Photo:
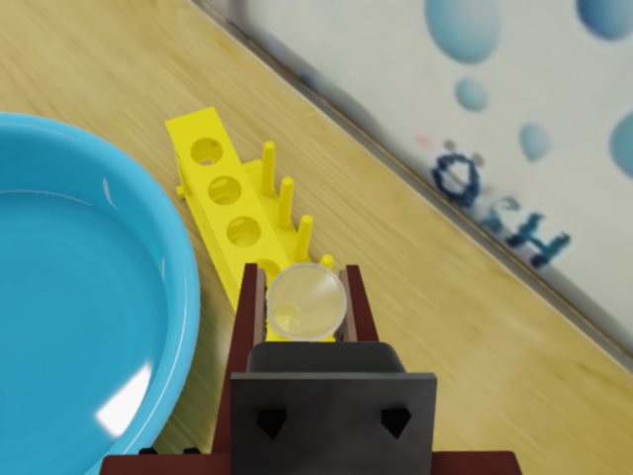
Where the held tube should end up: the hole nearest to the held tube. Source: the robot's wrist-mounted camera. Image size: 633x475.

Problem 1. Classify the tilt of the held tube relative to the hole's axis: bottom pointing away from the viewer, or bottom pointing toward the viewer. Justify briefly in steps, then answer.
Bottom at (285, 319)
50 mm back along its center line: (288, 317)
If it were straight, that would be at (291, 291)
The difference has a component of 24.7 px toward the viewer
At about 1.91 px/mm, that's 24.7 / 1.91 = 12.9 mm
Its upper end leans asin(12.9 / 50) = 15° that way, so its bottom points away from the viewer
So: Away
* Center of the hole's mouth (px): (285, 321)
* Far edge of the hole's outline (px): (289, 304)
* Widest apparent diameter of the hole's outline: 37 px
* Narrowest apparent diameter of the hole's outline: 35 px
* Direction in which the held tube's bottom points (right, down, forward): [-0.08, 0.16, 0.98]
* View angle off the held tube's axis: 2 degrees
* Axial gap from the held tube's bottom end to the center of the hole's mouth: 5.3 mm
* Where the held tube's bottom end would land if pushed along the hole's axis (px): (284, 321)
